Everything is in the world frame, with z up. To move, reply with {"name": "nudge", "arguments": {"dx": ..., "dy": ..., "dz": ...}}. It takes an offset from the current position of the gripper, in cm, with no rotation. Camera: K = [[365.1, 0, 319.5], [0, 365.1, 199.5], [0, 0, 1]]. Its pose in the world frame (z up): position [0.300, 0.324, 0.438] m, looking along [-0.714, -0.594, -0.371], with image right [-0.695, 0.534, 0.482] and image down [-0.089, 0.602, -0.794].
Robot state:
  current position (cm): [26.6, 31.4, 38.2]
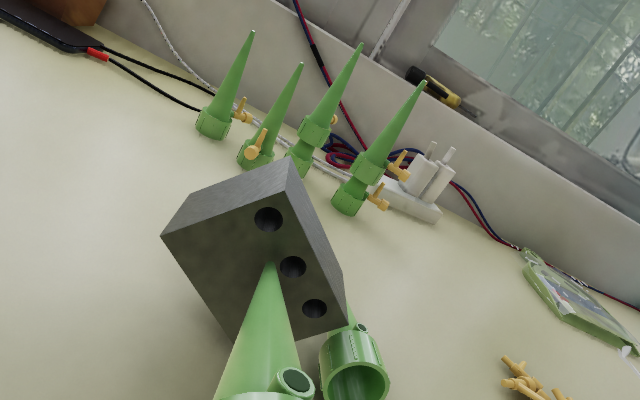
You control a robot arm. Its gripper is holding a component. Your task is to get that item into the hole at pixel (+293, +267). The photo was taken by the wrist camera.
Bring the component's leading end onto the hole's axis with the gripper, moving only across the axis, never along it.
{"name": "nudge", "arguments": {"dx": -0.7, "dy": 0.5, "dz": 0.2}}
